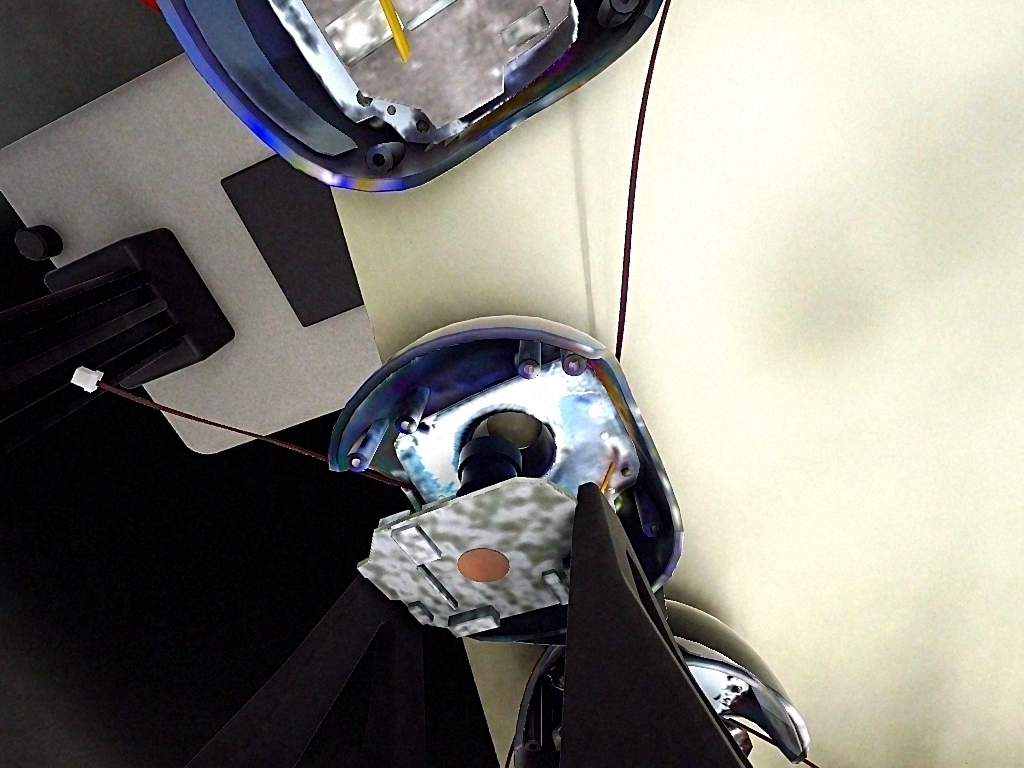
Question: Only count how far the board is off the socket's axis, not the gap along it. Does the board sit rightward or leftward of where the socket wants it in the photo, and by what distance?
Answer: Leftward, 5.4 mm
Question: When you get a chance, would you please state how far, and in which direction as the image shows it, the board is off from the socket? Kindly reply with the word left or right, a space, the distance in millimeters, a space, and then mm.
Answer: left 5.4 mm
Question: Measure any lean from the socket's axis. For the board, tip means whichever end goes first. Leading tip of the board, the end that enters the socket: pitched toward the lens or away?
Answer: Toward the lens
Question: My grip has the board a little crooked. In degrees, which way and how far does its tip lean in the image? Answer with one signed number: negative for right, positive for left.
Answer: 2.7°
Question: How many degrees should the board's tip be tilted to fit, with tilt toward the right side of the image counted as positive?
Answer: 2.7°
